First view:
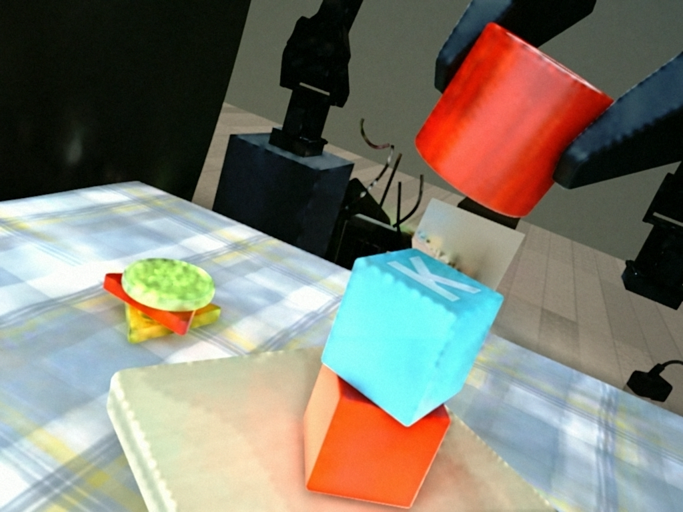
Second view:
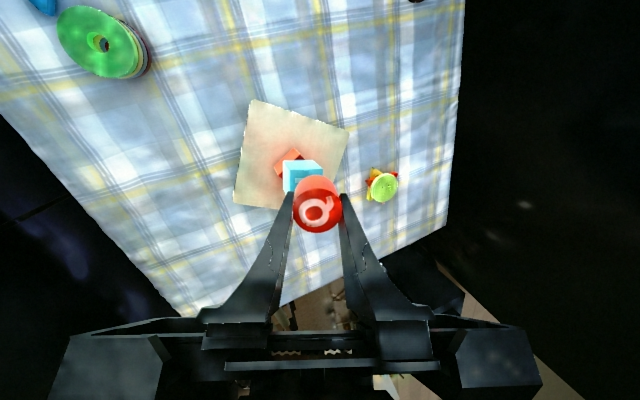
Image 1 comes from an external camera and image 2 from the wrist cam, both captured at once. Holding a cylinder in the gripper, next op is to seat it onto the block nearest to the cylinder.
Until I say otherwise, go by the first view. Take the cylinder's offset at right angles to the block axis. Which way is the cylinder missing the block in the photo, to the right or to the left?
It's missing it to the left.
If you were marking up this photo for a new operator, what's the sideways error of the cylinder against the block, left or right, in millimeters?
Left, 0.8 mm
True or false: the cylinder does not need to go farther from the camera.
False
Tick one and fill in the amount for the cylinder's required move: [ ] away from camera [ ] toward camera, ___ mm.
Away from camera, 3.0 mm
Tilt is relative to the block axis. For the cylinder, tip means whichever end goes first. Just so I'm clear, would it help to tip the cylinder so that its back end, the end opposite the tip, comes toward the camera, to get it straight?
No
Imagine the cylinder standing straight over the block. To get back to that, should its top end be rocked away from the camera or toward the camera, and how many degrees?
Away from the camera, 7 degrees.
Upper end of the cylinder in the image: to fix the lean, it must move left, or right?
left
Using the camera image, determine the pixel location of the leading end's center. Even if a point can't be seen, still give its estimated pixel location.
x=470, y=176
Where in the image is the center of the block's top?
x=432, y=277
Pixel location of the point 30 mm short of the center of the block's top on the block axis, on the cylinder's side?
x=480, y=162
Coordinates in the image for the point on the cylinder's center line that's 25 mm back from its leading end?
x=542, y=76
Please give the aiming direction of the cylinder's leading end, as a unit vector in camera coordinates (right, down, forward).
[-0.47, 0.74, 0.48]
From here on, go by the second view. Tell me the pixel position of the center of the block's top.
x=306, y=185
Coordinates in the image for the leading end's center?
x=315, y=194
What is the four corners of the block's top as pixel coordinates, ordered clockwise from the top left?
x=289, y=169, x=323, y=168, x=321, y=200, x=289, y=203
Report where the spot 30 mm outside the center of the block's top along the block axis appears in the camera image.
x=317, y=200
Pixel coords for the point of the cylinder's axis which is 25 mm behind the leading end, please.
x=317, y=209
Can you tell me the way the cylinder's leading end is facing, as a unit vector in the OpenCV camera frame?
[-0.06, -0.39, 0.92]
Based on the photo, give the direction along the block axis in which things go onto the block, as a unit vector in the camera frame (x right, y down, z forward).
[-0.32, -0.41, 0.86]
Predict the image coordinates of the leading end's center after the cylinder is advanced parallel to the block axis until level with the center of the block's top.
x=305, y=182
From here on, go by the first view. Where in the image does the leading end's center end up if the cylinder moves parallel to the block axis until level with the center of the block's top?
x=428, y=279
